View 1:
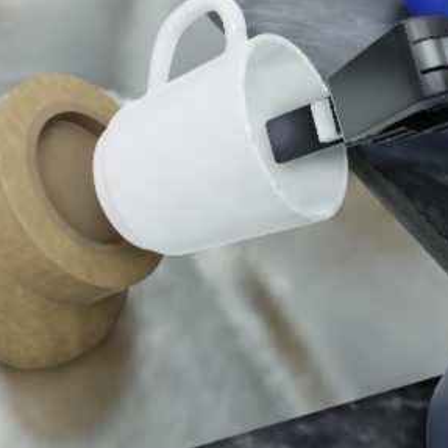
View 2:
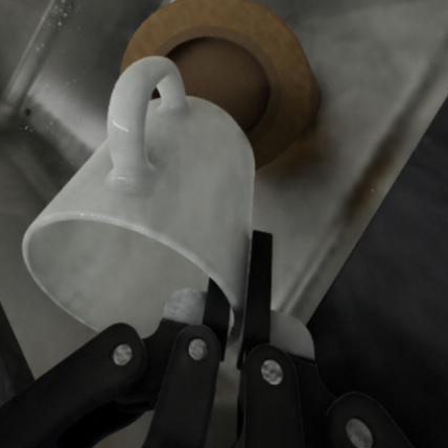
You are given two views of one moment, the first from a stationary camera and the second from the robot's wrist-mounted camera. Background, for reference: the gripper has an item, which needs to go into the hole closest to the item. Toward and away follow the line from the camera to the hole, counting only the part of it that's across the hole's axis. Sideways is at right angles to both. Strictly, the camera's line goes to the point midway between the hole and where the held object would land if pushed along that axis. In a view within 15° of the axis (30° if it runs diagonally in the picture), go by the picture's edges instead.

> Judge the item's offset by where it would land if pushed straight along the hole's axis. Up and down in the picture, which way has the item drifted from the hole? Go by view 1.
Down

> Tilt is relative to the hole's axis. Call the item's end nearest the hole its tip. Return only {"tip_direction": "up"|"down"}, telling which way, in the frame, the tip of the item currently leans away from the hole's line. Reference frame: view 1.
{"tip_direction": "up"}

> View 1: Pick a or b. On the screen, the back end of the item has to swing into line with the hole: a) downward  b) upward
b

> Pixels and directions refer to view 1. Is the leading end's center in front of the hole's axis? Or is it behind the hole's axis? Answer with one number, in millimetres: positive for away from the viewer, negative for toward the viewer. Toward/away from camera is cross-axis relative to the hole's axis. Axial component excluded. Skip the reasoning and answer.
-10.0

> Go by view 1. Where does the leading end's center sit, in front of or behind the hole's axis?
in front

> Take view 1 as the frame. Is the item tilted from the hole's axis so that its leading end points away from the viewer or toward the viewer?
away
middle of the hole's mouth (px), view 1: [93, 176]
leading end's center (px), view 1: [140, 185]
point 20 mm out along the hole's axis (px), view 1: [119, 161]
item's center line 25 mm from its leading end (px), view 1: [179, 170]
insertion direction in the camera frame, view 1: [-0.71, 0.34, 0.62]
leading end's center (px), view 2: [188, 145]
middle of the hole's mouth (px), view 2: [208, 97]
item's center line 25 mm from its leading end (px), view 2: [176, 173]
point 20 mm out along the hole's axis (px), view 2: [203, 110]
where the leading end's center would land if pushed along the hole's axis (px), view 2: [199, 122]
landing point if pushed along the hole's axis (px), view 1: [96, 208]

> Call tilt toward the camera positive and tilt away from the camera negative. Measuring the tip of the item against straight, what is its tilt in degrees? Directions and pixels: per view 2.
+6°

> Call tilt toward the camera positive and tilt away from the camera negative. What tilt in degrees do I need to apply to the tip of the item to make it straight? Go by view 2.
-6°
